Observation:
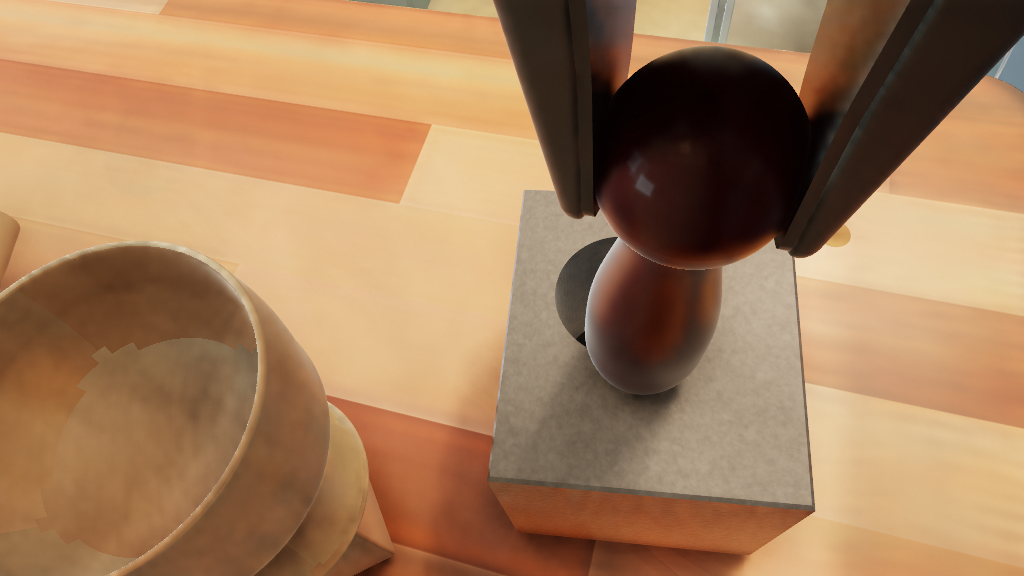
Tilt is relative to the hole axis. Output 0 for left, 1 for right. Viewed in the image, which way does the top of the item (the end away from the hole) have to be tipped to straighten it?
0
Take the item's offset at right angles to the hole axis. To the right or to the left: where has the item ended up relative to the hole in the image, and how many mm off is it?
To the right, 4.0 mm
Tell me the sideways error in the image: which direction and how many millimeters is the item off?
Right, 4.0 mm
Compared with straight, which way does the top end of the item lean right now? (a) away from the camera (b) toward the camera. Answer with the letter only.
b
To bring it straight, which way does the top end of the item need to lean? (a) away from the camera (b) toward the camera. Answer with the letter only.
a
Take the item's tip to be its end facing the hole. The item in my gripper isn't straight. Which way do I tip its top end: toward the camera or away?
Away from the camera.
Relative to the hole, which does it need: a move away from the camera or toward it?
away
